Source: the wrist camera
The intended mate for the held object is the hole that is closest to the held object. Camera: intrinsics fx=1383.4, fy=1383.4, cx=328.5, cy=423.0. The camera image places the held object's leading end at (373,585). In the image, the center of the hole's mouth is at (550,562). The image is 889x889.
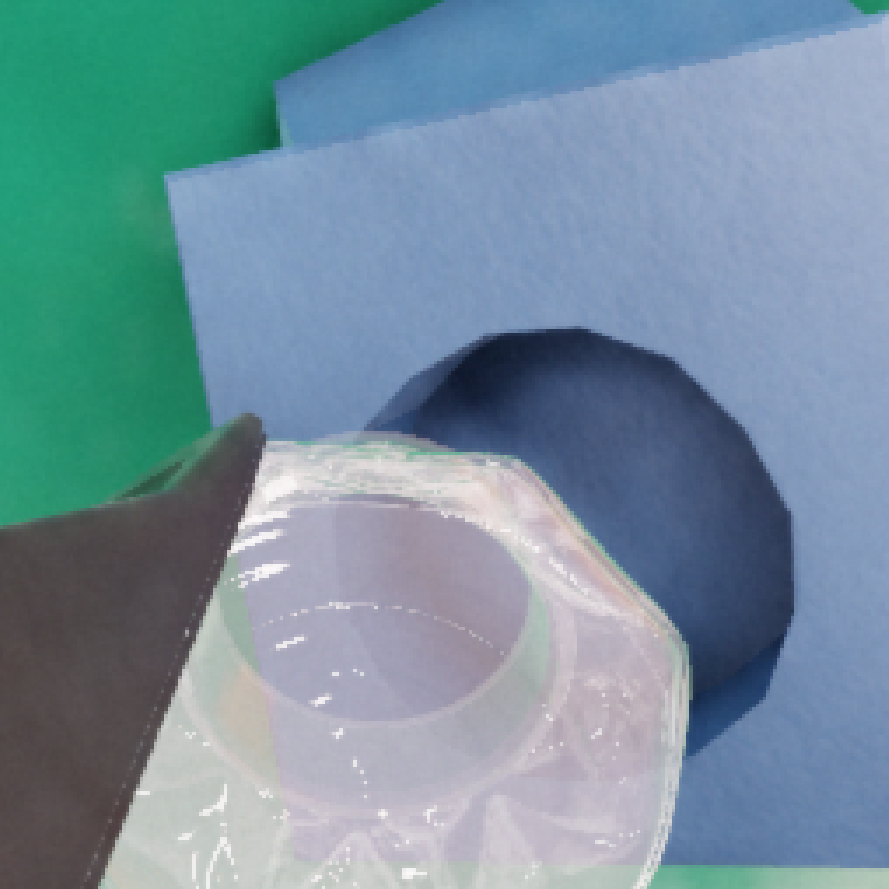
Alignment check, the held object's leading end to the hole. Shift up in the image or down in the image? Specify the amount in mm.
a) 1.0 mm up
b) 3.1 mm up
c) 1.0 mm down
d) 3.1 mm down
b
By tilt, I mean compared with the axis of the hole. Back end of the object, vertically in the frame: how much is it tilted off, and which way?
10°, down
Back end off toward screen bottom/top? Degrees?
Toward screen bottom, 10°
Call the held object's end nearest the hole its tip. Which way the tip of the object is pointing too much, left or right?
It points too much to the left.
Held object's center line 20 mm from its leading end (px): (368,667)
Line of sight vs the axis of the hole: 21°
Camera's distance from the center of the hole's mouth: 17.6 cm
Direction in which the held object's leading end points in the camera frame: [0.05, -0.35, 0.94]
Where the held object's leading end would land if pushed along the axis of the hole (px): (396,567)
